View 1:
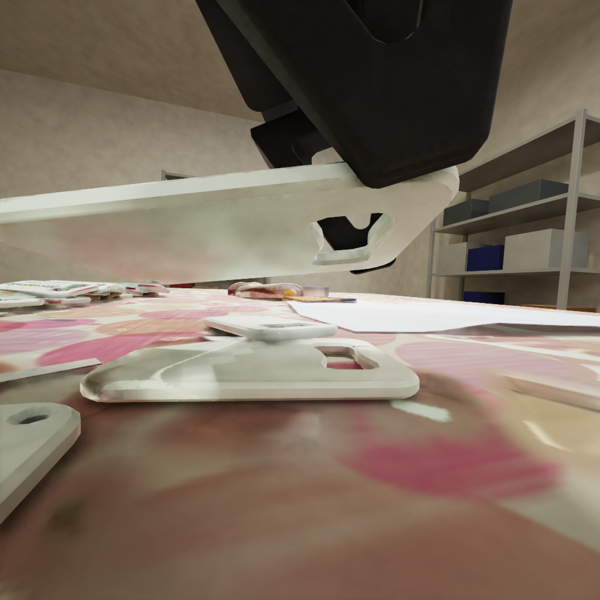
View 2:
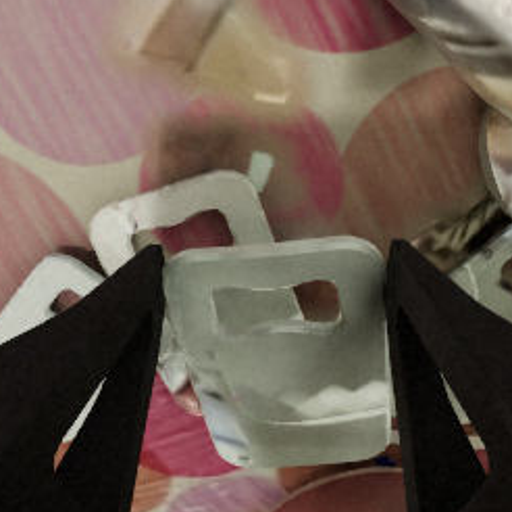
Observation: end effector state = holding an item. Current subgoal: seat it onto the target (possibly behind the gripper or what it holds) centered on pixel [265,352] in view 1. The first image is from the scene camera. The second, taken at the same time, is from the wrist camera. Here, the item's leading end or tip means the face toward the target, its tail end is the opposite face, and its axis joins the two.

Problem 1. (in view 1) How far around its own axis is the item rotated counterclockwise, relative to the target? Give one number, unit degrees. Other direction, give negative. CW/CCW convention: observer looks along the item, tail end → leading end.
-10
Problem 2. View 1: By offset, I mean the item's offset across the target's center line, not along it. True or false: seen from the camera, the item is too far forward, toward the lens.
True
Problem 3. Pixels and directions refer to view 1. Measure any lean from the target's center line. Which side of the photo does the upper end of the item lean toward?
The left.
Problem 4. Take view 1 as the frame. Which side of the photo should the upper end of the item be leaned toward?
The right.
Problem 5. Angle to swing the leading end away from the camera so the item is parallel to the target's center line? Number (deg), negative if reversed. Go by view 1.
13
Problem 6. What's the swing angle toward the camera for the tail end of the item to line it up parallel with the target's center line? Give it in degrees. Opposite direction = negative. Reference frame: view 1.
13
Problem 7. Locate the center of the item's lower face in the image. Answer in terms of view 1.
[243, 254]
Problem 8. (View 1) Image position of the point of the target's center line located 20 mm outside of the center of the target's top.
[266, 291]
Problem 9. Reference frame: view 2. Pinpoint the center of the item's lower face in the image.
[289, 371]
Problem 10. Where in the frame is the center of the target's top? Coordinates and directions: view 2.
[213, 313]
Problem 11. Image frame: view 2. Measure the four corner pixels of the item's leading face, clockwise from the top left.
[154, 247], [382, 226], [389, 447], [224, 458]
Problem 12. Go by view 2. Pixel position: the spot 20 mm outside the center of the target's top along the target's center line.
[217, 354]
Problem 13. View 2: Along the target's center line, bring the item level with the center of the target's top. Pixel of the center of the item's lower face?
[271, 310]
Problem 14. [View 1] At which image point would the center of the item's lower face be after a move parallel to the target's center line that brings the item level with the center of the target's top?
[240, 371]
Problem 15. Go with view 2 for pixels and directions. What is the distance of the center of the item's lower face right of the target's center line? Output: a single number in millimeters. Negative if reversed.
17.2
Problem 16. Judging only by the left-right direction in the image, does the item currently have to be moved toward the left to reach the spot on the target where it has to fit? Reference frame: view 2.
Yes
